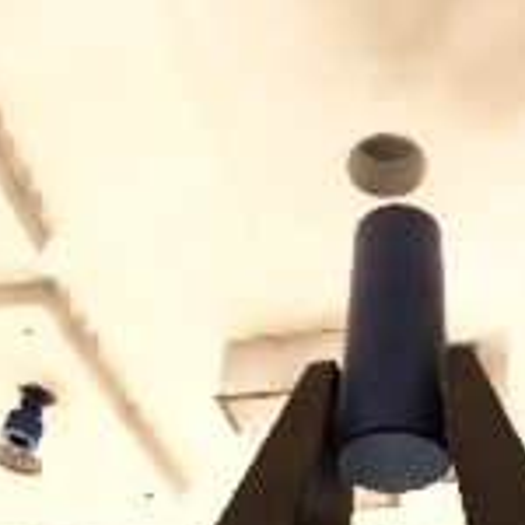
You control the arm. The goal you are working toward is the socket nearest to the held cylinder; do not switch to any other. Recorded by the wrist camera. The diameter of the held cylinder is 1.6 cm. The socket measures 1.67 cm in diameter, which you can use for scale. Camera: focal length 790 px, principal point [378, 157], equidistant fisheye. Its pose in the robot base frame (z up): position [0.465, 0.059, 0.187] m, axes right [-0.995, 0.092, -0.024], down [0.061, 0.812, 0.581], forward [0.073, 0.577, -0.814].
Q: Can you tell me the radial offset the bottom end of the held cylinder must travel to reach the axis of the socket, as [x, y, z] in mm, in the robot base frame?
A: [2.7, 3.3, 0.0]
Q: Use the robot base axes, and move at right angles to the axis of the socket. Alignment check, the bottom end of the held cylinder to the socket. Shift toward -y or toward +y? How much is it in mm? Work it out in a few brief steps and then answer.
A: Move to the right ≈ -2.4 mm, along [-1.00, 0.09, 0.00]
Move away from the viewer ≈ 3.5 mm, along [0.09, 1.00, 0.00]
y: -2.4 × 0.09 + 3.5 × 1.0 = 3.3 mm
=> 3.3 mm +y
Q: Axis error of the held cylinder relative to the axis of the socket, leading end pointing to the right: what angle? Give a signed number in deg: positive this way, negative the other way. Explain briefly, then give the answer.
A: Leading end at [398, 237]
30 mm back along its center line: [395, 361]
If it were straight, that would be at [397, 366]
The difference has a component of 1.7 px to the left
At about 6.58 px/mm, that's 1.7 / 6.58 = 0.3 mm
Its back end leans asin(0.3 / 30) = 1° that way, so its leading end points to the right
=> 1
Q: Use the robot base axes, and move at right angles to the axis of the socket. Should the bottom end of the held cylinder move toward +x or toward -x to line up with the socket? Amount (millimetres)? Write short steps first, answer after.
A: Move to the right ≈ -2.4 mm, along [-1.00, 0.09, 0.00]
Move away from the viewer ≈ 3.5 mm, along [0.09, 1.00, 0.00]
x: -2.4 × -1.0 + 3.5 × 0.09 = 2.7 mm
=> 2.7 mm +x
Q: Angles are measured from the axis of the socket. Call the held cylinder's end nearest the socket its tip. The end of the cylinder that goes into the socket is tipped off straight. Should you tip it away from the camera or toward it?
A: toward
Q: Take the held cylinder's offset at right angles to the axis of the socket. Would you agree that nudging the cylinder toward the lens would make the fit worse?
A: Yes
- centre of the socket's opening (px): [386, 167]
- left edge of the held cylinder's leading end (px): [353, 236]
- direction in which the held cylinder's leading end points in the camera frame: [0.03, -0.55, 0.83]
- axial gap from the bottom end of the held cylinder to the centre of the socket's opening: 26.2 mm
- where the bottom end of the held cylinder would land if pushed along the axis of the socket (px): [398, 153]
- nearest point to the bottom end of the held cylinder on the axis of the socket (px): [384, 251]
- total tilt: 2 degrees
